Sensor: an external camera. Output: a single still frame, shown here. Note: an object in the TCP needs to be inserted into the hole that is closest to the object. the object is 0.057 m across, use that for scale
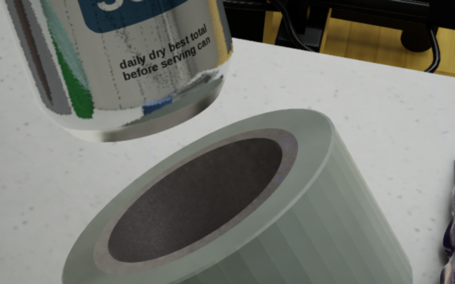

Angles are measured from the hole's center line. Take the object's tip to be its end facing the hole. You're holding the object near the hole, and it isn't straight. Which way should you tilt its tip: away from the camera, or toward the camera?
toward

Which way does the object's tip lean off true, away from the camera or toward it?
Away

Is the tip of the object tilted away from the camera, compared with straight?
Yes

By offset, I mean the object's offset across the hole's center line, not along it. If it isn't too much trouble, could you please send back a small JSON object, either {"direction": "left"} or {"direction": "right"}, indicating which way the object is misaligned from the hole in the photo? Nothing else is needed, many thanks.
{"direction": "right"}

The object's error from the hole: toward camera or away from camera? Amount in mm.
Toward camera, 2.6 mm.

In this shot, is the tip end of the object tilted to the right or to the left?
It's tilted to the left.

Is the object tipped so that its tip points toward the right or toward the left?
Its tip points toward the left.

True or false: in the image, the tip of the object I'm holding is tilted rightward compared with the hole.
False
